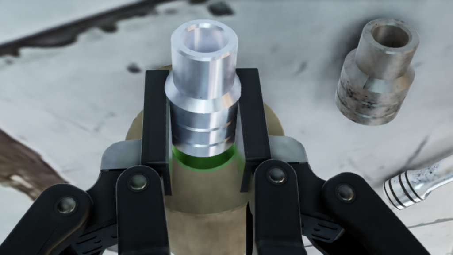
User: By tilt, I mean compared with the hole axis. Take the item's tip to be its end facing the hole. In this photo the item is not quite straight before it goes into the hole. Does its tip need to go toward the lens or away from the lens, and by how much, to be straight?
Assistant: Away from the lens, 3°

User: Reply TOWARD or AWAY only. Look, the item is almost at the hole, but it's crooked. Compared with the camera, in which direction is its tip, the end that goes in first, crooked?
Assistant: TOWARD

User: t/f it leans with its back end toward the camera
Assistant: false

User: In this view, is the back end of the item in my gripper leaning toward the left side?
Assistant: No

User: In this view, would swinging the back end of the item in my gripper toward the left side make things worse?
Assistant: No

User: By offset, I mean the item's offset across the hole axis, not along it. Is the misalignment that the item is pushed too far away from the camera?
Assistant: No

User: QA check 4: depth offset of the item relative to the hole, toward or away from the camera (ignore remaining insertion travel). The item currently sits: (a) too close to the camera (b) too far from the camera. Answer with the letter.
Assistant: a
